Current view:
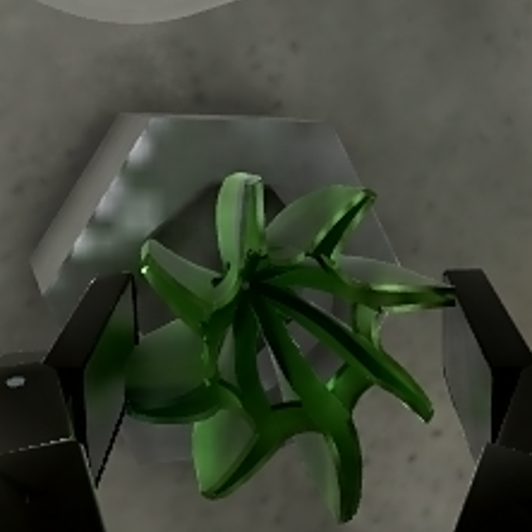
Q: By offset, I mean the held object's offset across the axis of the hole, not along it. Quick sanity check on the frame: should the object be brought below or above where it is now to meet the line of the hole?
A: Below
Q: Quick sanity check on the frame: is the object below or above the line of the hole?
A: Above
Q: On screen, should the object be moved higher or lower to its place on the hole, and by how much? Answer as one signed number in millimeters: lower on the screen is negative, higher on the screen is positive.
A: -1.1 mm
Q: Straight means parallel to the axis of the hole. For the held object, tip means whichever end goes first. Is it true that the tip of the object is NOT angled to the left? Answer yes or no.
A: yes
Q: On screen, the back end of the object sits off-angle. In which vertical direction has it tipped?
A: Up
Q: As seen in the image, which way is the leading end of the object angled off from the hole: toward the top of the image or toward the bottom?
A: bottom
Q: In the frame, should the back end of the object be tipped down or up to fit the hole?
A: down
